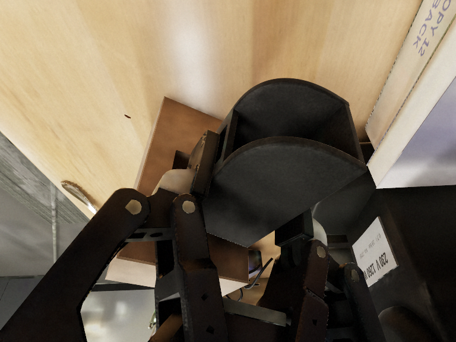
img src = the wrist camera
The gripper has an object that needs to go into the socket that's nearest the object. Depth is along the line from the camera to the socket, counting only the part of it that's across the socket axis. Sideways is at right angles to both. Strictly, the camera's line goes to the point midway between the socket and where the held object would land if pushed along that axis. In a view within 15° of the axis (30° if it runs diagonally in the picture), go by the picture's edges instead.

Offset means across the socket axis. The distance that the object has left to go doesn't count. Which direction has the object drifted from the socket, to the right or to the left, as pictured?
It has drifted to the right.
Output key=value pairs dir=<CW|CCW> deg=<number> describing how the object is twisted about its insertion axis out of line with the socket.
dir=CW deg=7
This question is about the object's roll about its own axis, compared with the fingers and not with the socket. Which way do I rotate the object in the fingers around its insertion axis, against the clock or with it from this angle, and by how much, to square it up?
Against the clock, 4°
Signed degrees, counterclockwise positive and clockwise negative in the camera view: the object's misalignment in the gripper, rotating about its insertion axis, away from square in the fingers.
-4°
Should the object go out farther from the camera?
Yes
